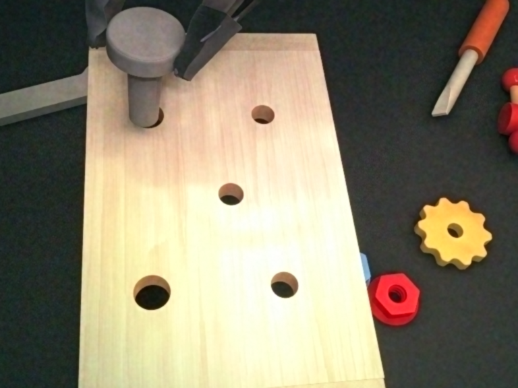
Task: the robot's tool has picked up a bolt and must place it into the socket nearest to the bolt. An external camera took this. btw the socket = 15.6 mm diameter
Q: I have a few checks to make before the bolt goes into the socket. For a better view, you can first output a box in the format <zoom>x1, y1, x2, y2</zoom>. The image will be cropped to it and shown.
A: <zoom>70, 40, 220, 190</zoom>
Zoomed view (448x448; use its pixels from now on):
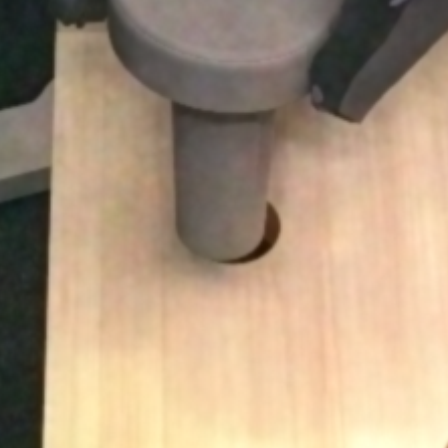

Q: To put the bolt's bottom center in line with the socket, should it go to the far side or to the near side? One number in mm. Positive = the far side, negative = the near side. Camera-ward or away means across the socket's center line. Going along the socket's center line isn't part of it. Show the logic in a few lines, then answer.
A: Bottom at (220, 228), socket at (233, 226)
Gap along the axis ≈ 4.4 mm
Pushed straight in, it lands at (221, 243)
Its miss has a component of 17.3 px to the near side
Scale that way ≈ 4.83 px/mm
Offset = 17.3 / 4.83 = 3.6 mm
Answer: 3.6

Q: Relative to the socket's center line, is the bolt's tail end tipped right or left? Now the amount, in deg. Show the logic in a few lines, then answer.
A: Bottom at (220, 228)
30 mm back along its center line: (224, 101)
If it were straight, that would be at (211, 111)
The difference has a component of 13.3 px right
At about 6.67 px/mm, that's 13.3 / 6.67 = 2.0 mm
Its tail end leans asin(2.0 / 30) = 4° that way, so its bottom points left
Answer: 4 degrees right

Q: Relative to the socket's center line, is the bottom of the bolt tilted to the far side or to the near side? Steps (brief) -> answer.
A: If it were straight, the bolt would be seen about 36° from end-on
It's seen about 40° from end-on
Its tail end leans 40 - 36 = 4° to the far side, so its bottom points to the near side
Answer: Near side

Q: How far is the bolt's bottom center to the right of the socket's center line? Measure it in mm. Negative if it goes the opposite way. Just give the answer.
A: -2.2

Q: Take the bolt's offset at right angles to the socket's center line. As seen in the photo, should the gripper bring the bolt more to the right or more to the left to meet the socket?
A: It should bring it more to the right.

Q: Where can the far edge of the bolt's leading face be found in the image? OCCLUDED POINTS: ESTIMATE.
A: (217, 195)

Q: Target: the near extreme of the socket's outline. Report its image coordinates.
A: (236, 264)

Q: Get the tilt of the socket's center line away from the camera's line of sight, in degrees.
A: 36

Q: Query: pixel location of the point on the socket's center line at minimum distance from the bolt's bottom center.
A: (232, 210)
